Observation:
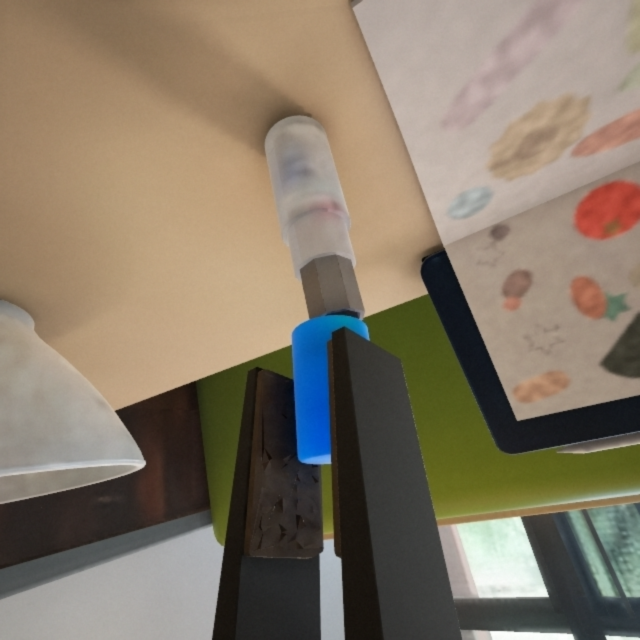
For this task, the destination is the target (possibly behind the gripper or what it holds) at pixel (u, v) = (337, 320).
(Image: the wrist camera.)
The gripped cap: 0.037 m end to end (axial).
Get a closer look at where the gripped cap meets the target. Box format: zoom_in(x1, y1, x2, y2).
zoom_in(280, 250, 410, 380)
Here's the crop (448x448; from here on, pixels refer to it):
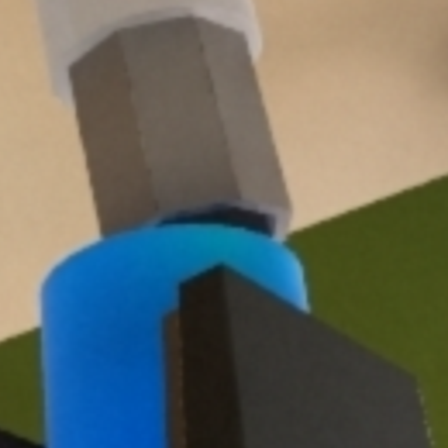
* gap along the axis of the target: 4.2 mm
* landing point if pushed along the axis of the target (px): [161, 245]
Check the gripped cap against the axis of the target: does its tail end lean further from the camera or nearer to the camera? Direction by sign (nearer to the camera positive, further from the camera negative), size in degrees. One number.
6.7
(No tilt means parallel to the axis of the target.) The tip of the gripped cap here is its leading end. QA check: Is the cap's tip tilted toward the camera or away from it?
The tip is tilted 6.7° away from the camera.
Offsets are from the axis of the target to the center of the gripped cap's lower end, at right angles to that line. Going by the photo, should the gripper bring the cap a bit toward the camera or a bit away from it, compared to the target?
A bit away from the camera, 1.8 mm.
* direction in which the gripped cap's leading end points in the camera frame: [-0.08, -0.88, 0.47]
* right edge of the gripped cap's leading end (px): [301, 269]
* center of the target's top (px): [198, 244]
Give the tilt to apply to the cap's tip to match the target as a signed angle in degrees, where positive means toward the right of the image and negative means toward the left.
-5.6°
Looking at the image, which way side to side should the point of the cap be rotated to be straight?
Left
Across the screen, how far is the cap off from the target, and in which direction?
3.4 mm to the left
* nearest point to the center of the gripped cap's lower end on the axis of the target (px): [208, 284]
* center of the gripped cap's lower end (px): [170, 286]
